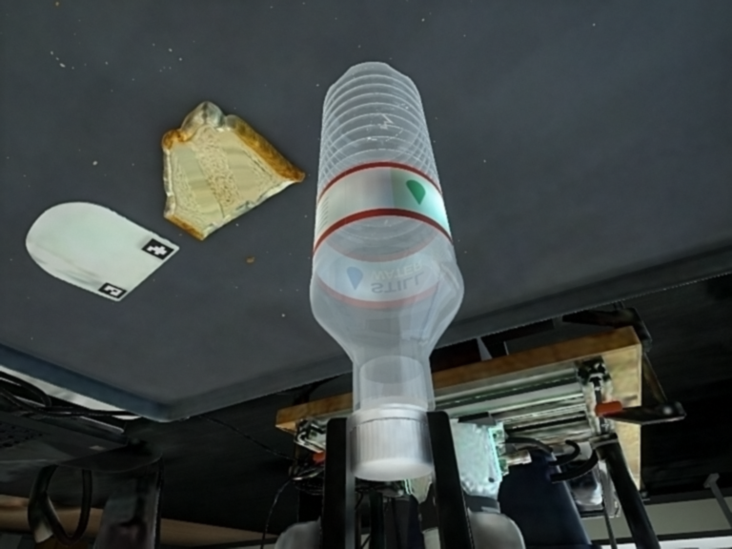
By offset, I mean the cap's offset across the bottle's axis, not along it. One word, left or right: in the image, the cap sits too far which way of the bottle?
left
